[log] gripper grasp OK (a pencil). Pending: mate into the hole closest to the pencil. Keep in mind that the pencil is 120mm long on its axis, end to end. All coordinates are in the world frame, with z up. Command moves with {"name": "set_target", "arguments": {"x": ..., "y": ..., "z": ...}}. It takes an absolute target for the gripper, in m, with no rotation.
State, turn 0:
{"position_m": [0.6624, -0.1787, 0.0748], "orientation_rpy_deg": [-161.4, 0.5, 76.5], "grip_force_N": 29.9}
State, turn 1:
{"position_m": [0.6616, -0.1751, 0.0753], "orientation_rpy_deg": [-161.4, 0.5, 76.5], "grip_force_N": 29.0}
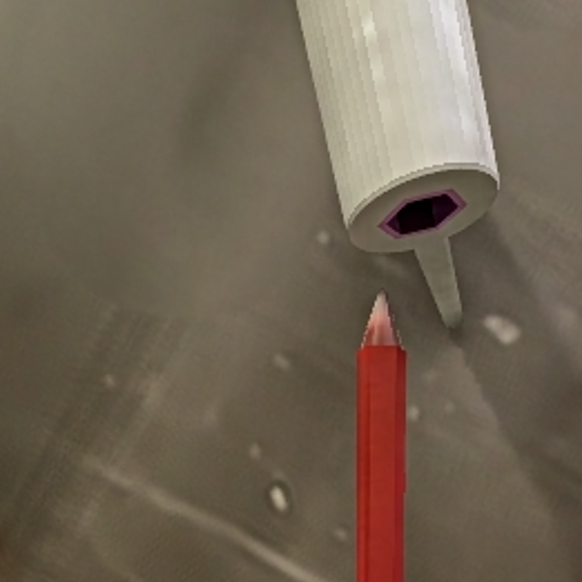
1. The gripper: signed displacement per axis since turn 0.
[-0.0008, 0.0036, 0.0005]
